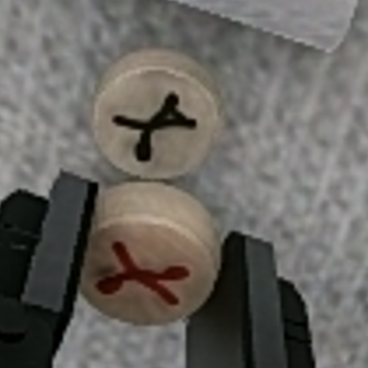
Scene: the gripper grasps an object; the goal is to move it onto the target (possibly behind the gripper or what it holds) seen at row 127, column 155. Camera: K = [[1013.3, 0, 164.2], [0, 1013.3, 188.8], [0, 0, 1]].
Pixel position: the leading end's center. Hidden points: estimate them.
[148, 233]
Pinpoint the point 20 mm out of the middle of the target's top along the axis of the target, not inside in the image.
[151, 180]
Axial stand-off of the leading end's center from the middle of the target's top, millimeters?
23.2 mm
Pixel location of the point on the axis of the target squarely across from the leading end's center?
[150, 190]
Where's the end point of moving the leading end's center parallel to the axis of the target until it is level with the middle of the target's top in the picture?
[153, 167]
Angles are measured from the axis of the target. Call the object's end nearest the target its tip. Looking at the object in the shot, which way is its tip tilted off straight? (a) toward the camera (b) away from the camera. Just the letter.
a
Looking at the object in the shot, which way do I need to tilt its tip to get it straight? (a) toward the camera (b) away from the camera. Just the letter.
b
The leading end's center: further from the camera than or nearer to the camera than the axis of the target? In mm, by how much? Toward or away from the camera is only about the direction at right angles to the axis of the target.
further, 8.5 mm
